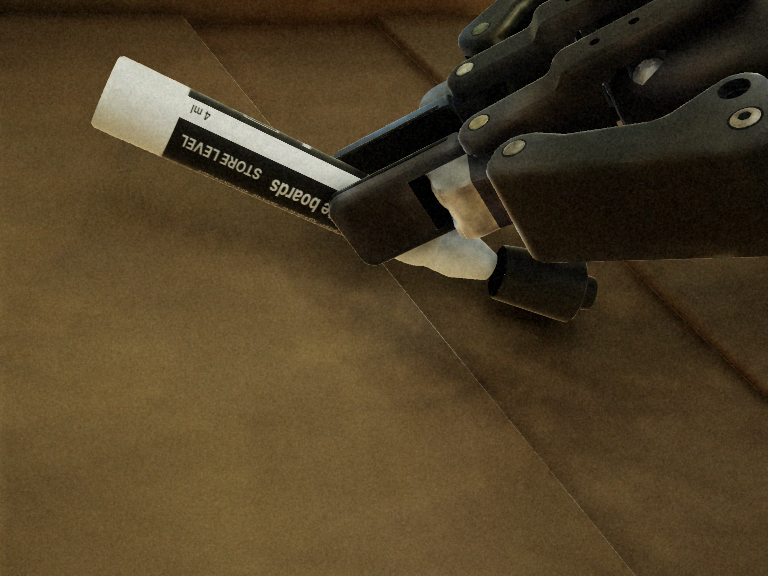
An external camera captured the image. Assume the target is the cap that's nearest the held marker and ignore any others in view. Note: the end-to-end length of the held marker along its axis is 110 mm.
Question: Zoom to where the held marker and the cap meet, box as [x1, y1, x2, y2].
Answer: [390, 200, 540, 350]
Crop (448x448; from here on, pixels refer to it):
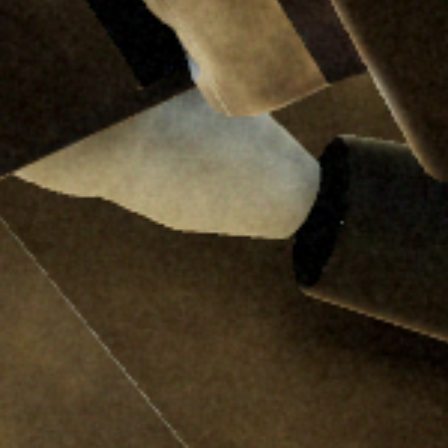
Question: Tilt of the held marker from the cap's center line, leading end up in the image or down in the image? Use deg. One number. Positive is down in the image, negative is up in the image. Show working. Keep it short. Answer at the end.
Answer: Leading end at [296, 199]
10 mm back along its center line: [205, 157]
If it were straight, that would be at [194, 174]
The difference has a component of 19.3 px up in the image
At about 10.86 px/mm, that's 19.3 / 10.86 = 1.8 mm
Its tail end leans asin(1.8 / 10) = 10° that way, so its leading end points down in the image
Answer: 10
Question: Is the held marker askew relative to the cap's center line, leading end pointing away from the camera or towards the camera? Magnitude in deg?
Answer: Away, 9 deg
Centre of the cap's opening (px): [323, 214]
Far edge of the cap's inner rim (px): [302, 209]
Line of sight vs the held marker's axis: 66 deg
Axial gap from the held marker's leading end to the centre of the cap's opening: 2.7 mm
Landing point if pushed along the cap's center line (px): [323, 205]
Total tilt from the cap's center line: 14 deg
